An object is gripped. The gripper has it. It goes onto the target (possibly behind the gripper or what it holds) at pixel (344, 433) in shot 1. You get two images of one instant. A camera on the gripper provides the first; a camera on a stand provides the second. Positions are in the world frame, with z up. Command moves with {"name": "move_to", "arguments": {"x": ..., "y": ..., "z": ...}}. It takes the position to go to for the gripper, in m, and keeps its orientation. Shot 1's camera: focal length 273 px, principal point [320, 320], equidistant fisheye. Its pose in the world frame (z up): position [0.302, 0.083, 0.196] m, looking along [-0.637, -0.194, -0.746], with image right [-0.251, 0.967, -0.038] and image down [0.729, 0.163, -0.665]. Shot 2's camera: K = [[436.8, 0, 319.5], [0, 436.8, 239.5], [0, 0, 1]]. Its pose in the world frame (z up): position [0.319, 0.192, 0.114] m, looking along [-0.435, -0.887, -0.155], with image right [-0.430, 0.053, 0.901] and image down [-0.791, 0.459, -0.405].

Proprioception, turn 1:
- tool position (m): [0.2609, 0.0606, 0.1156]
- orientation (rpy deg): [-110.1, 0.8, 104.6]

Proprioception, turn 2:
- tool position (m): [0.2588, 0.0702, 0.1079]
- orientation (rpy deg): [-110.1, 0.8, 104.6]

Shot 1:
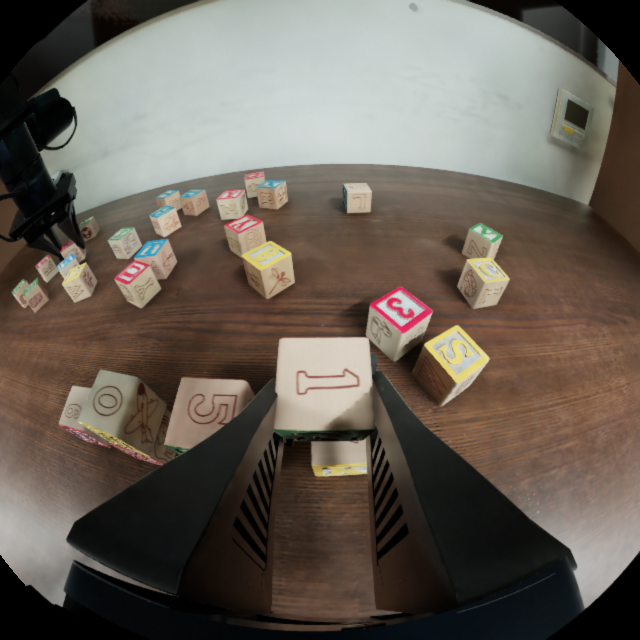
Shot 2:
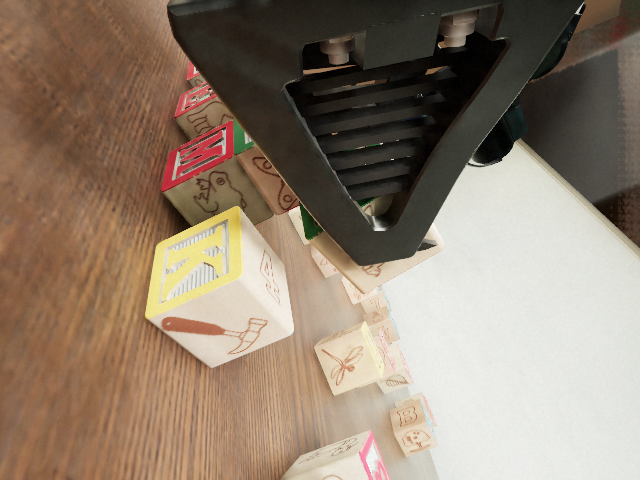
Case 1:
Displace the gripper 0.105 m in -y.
{"name": "move_to", "arguments": {"x": 0.2588, "y": -0.0348, "z": 0.1079}}

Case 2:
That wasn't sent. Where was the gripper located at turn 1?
[0.2609, 0.0606, 0.1156]
